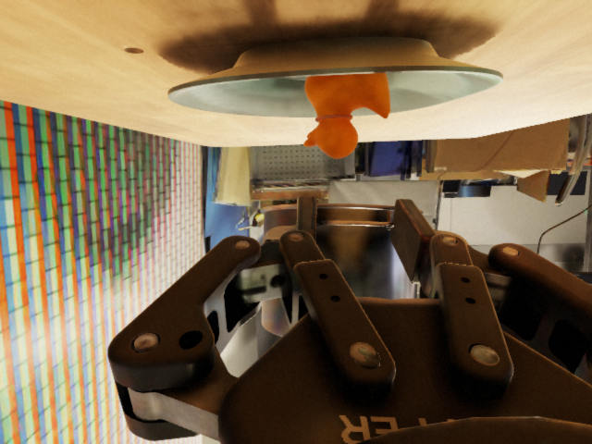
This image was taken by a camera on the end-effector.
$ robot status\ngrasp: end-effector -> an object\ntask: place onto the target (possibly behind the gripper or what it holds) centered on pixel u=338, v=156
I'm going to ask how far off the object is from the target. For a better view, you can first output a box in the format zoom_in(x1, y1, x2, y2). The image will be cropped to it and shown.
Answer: zoom_in(240, 80, 470, 310)
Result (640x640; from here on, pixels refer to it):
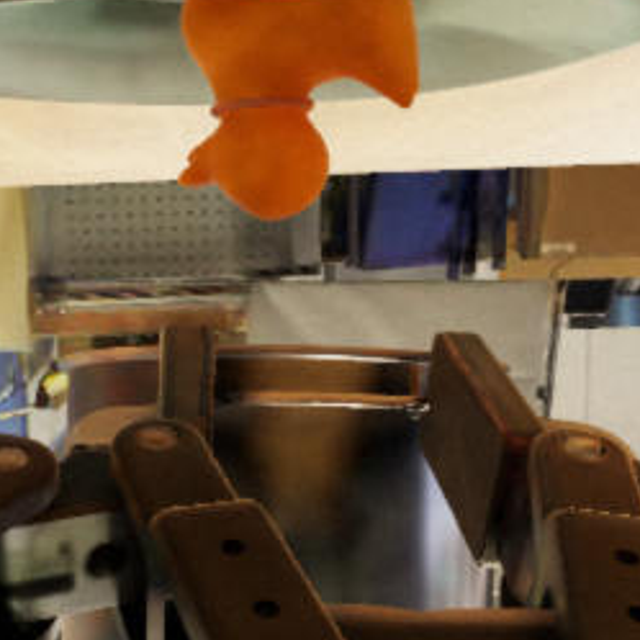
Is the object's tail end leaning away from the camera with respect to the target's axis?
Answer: No
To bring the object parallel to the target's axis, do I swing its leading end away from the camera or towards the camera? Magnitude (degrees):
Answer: Towards, 11.1°
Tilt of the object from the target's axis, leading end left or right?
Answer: Right
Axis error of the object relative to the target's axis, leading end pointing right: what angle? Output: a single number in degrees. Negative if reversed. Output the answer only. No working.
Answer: 1.9
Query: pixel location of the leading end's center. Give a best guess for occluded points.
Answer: (277, 365)
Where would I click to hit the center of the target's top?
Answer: (274, 214)
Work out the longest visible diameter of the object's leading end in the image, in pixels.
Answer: 452 px
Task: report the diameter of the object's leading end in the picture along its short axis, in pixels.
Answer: 39 px
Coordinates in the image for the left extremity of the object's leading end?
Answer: (59, 362)
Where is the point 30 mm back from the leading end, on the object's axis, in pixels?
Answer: (275, 503)
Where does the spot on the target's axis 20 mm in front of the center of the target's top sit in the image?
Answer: (275, 308)
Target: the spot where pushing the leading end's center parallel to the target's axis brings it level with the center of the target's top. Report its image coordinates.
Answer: (275, 214)
